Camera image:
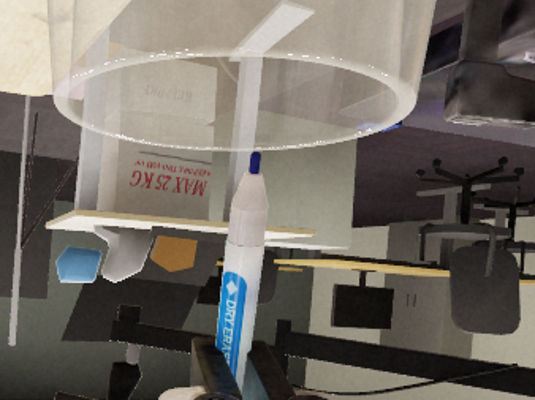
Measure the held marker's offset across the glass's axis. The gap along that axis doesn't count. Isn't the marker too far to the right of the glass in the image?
Yes

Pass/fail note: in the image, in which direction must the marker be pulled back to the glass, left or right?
Left

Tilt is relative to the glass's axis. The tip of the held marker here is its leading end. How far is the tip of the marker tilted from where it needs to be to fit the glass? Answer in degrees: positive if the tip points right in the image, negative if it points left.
+3°

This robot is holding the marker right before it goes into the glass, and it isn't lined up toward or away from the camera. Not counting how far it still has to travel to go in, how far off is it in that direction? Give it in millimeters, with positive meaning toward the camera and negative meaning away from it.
-3.2 mm

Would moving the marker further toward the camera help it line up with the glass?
Yes

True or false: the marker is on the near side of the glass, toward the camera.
False

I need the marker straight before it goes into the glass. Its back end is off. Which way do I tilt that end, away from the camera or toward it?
Toward the camera.
